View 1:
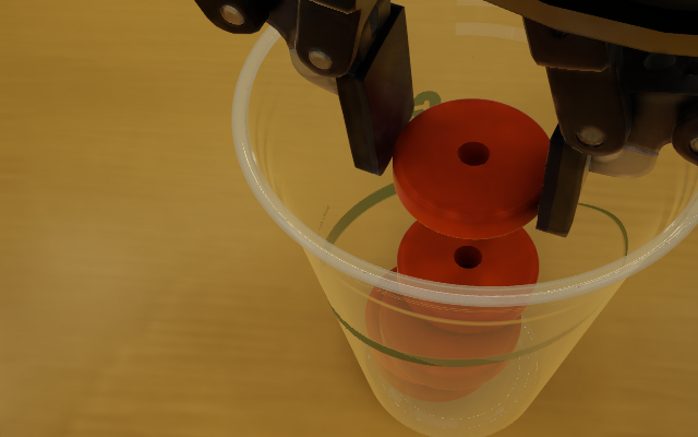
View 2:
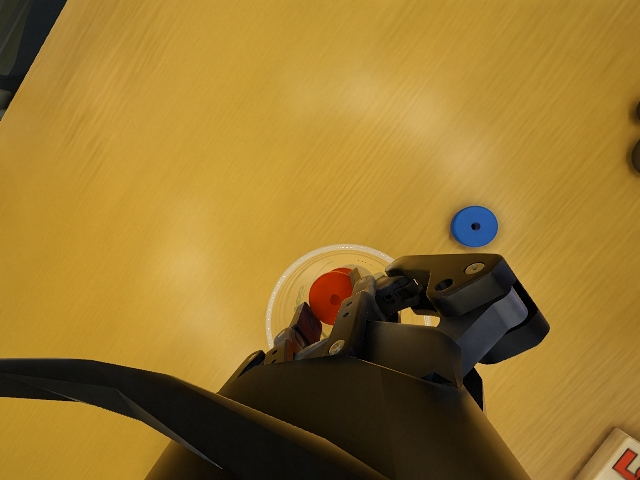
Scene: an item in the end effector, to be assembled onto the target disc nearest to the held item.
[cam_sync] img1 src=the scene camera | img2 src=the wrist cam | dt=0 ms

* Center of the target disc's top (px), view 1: [467, 256]
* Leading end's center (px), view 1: [471, 178]
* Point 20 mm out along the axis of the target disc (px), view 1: [472, 210]
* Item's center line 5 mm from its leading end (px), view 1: [472, 165]
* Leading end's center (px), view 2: [335, 296]
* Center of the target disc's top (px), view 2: [342, 290]
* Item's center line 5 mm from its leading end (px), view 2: [335, 298]
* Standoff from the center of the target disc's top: 28.4 mm
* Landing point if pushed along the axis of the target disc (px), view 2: [338, 289]
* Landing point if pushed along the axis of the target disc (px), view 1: [464, 246]
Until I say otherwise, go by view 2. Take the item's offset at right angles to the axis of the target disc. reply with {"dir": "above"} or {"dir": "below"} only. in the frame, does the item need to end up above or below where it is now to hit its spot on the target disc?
{"dir": "below"}
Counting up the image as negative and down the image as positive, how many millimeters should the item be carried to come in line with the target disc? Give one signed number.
+1.1 mm
